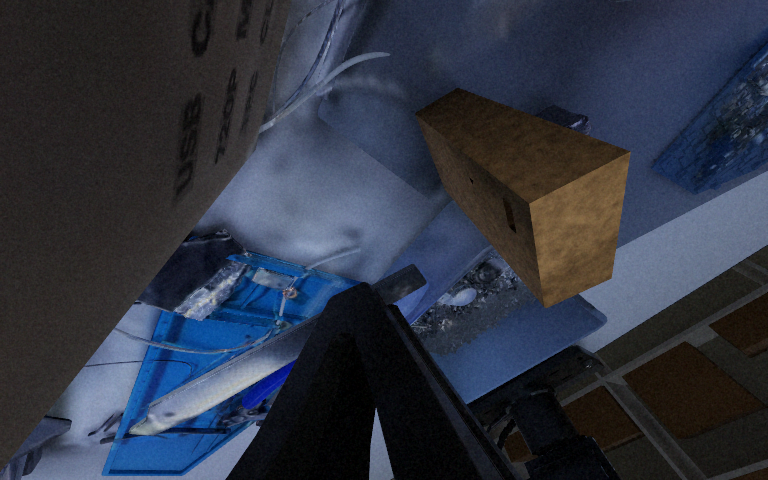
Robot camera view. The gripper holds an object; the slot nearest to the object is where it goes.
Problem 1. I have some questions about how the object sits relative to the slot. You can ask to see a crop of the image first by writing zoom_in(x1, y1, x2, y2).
zoom_in(380, 170, 590, 380)
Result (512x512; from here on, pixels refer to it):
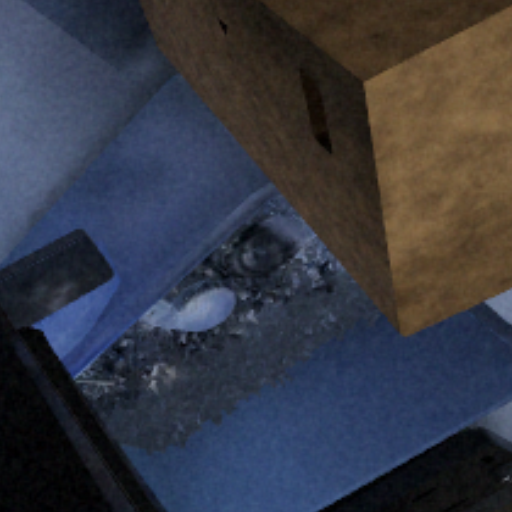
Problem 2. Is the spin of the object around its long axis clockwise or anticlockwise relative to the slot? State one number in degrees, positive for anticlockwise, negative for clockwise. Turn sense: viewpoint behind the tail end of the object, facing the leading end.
1
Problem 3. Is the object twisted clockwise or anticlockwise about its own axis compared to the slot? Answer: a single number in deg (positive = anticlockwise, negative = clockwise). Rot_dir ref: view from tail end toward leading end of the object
1
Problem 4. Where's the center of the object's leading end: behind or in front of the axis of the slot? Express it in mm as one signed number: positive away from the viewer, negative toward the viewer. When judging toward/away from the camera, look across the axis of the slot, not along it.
-4.1
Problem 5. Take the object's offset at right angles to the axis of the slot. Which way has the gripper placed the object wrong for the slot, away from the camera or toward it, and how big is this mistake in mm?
Toward the camera, 4.1 mm.
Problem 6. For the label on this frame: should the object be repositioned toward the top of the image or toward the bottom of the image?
Top
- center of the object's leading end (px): (100, 251)
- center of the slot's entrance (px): (316, 112)
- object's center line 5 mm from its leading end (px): (64, 271)
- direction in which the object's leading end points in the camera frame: [0.86, -0.50, -0.14]
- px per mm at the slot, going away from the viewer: 2.6
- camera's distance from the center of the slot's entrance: 8.7 cm
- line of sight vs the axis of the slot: 73 degrees
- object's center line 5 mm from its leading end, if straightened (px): (64, 270)
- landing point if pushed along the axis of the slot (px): (340, 130)
